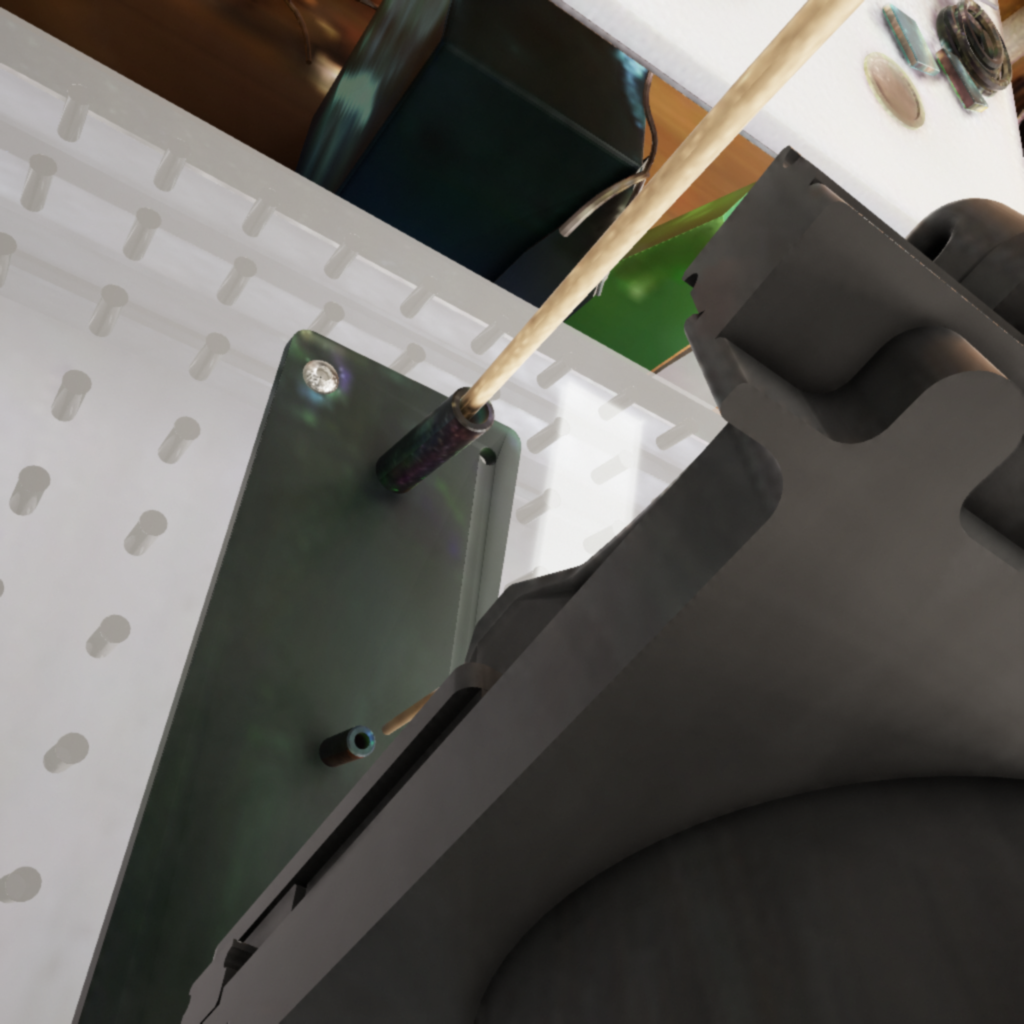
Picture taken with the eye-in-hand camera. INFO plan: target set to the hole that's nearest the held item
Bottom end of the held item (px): (386, 729)
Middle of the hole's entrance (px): (362, 740)
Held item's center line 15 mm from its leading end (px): (420, 707)
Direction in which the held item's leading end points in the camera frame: [-0.53, 0.45, 0.71]
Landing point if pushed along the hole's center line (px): (380, 732)
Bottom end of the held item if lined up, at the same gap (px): (367, 738)
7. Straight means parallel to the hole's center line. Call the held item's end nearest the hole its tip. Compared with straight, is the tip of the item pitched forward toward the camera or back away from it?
The tip is pitched forward toward the camera.
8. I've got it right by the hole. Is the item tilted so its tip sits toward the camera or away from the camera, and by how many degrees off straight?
Tip toward the camera, 2°
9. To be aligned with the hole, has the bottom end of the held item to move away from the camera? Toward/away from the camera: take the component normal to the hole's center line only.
No
